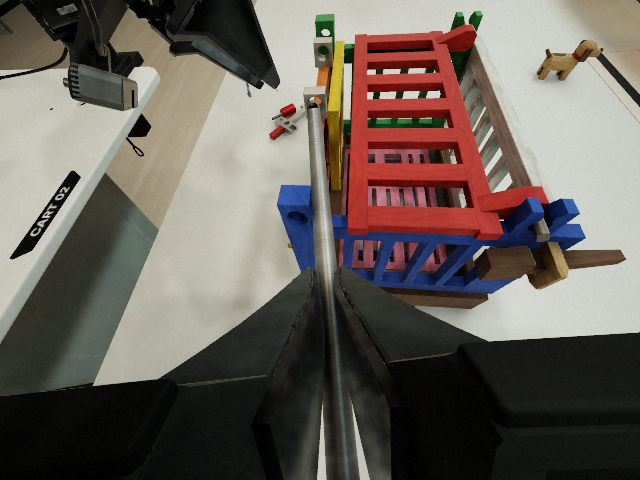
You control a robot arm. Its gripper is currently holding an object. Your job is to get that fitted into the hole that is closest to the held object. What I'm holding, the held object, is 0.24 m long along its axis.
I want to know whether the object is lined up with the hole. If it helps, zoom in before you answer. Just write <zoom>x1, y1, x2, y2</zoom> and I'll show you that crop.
<zoom>270, 50, 370, 150</zoom>
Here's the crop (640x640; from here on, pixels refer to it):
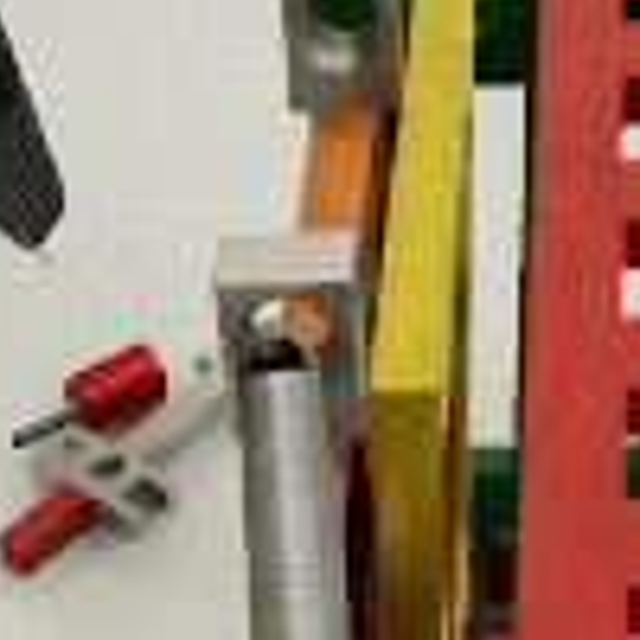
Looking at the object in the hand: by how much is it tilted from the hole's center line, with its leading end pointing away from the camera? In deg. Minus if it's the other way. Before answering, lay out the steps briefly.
Leading end at (275, 340)
30 mm back along its center line: (289, 516)
If it were straight, that would be at (240, 545)
The difference has a component of 34.9 px nearer to the camera
At about 9.52 px/mm, that's 34.9 / 9.52 = 3.7 mm
Its tail end leans asin(3.7 / 30) = 7° that way, so its leading end points further from the camera
=> 7
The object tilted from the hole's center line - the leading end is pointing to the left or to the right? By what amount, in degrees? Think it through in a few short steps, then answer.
Leading end at (275, 340)
30 mm back along its center line: (289, 516)
If it were straight, that would be at (240, 545)
The difference has a component of 42.7 px to the right
At about 11.34 px/mm, that's 42.7 / 11.34 = 3.8 mm
Its tail end leans asin(3.8 / 30) = 7° that way, so its leading end points to the left
=> Left, 7 deg
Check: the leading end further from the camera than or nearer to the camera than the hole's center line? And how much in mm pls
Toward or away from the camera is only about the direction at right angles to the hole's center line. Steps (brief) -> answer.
Leading end at (275, 340), hole at (288, 348)
Gap along the axis ≈ 4.0 mm
Pushed straight in, it lands at (279, 316)
Its miss has a component of 29.5 px nearer to the camera
Scale that way ≈ 9.46 px/mm
Offset = 29.5 / 9.46 = 3.1 mm
=> Nearer, 3.1 mm
